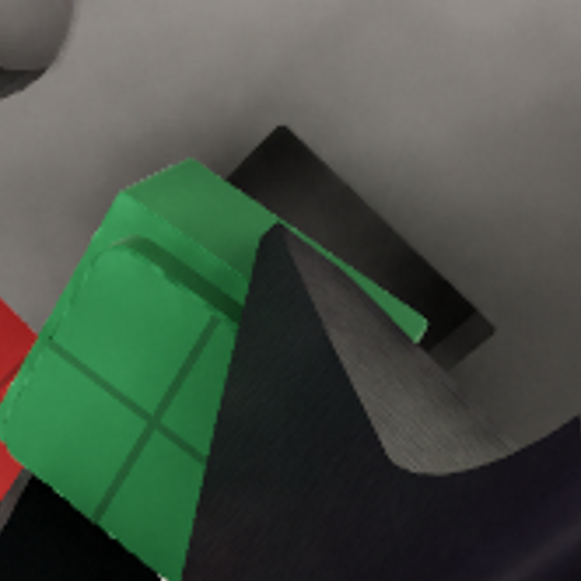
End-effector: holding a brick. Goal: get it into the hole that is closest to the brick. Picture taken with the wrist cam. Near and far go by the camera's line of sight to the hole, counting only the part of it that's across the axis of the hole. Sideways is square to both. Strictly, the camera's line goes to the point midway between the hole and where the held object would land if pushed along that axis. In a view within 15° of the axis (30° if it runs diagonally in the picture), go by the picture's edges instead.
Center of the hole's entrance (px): [295, 310]
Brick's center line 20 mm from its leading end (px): [169, 408]
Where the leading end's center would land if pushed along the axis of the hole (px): [274, 294]

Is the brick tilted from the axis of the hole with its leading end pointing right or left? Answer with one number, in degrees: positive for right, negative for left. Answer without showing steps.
6
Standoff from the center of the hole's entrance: 14 mm
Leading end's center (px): [236, 349]

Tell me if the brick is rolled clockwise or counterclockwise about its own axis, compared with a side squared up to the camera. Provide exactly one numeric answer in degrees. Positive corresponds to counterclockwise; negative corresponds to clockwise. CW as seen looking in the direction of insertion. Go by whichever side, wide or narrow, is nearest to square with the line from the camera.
15

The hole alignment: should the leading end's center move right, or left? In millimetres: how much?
Right, 3 mm

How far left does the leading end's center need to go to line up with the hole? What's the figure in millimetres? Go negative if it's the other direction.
-3

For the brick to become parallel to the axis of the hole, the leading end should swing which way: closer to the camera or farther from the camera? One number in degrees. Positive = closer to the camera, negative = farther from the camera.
8
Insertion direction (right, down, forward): [0.40, -0.27, 0.88]
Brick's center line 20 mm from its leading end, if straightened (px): [171, 441]

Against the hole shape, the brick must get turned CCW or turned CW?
CW

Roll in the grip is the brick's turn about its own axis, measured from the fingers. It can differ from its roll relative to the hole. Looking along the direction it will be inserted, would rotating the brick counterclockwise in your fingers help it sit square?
No

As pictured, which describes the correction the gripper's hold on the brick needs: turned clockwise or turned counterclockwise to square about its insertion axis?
It needs to be turned clockwise.
